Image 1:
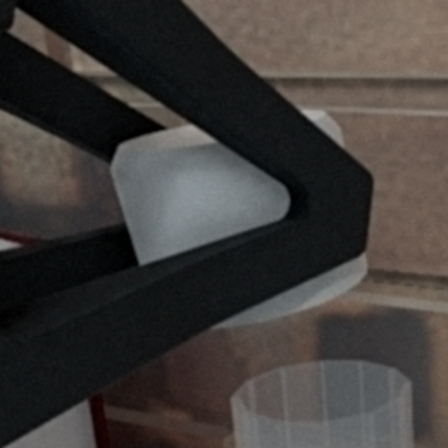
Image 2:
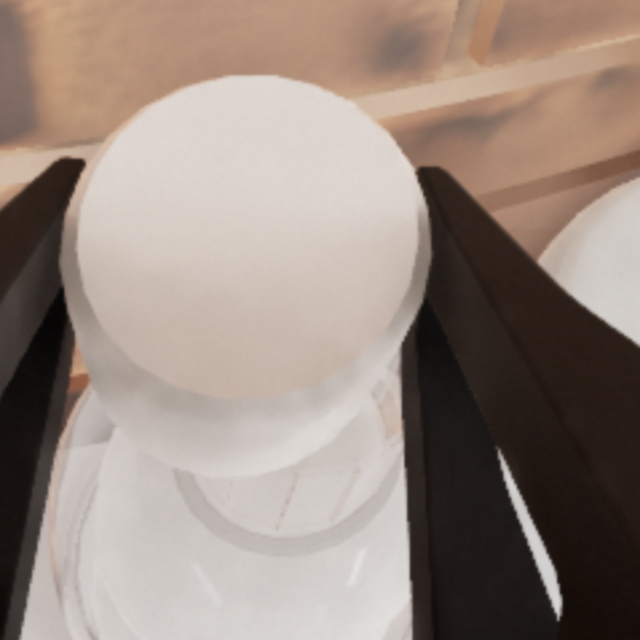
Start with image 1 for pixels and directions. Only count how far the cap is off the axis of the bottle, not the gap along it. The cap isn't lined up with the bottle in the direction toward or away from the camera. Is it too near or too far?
Too far
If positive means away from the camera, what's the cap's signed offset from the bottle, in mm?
+7.5 mm
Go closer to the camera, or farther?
Closer.
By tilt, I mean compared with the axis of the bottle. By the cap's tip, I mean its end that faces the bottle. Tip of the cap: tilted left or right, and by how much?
Right by 9°
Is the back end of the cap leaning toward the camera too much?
Yes
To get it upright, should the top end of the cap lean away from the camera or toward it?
away
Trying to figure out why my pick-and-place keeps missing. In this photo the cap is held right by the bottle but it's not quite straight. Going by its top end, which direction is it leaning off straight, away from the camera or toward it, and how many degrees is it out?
Toward the camera, 4°
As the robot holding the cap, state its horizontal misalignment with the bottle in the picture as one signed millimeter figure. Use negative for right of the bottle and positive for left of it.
+8.9 mm
